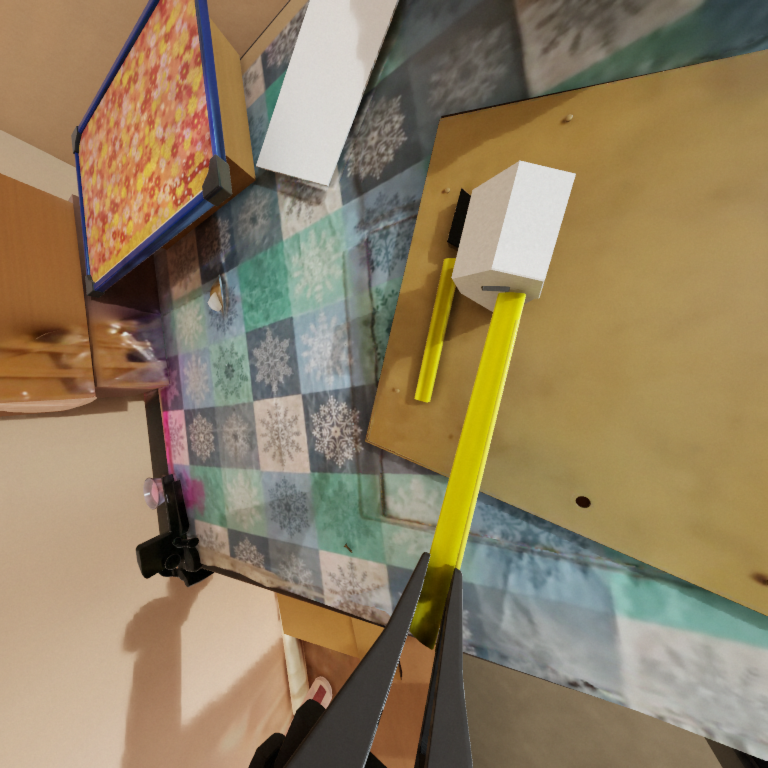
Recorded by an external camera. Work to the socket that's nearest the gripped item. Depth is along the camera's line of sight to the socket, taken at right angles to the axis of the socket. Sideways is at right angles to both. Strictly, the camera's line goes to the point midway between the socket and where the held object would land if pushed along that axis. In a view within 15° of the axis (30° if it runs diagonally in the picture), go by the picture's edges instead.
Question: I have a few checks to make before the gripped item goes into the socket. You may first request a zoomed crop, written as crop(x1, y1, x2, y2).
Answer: crop(450, 250, 570, 370)
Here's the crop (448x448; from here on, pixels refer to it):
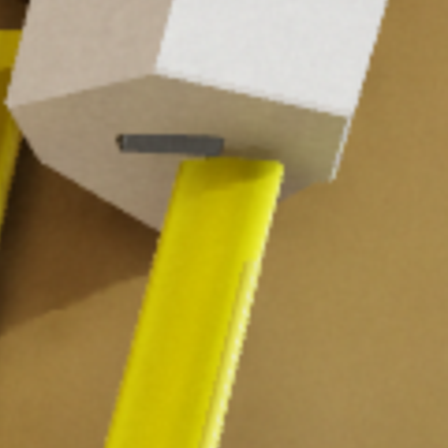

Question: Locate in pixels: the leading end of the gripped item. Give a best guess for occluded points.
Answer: (229, 169)

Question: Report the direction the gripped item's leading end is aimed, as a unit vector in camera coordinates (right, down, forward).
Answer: [0.26, -0.96, 0.03]

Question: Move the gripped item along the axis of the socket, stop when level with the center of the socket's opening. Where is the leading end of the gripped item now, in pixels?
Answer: (234, 150)

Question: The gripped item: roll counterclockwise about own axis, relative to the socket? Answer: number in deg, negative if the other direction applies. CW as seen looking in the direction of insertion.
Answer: 0

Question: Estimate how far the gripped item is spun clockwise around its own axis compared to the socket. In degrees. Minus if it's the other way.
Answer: 0

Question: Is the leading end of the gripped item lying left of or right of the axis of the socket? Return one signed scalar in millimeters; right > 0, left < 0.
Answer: 8.5

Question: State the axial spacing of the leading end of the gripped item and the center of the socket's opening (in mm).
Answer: 2.6 mm

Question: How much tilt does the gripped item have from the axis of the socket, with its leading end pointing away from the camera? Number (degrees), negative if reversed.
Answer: 10

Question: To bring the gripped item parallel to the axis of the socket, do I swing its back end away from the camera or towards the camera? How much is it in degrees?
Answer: away, 10°

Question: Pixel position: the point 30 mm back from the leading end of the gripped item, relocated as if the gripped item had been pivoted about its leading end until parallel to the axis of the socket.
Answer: (171, 380)

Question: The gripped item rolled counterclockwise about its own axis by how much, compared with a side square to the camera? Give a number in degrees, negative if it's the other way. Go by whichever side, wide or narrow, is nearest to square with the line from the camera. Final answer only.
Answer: 5

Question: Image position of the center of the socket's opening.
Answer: (169, 144)
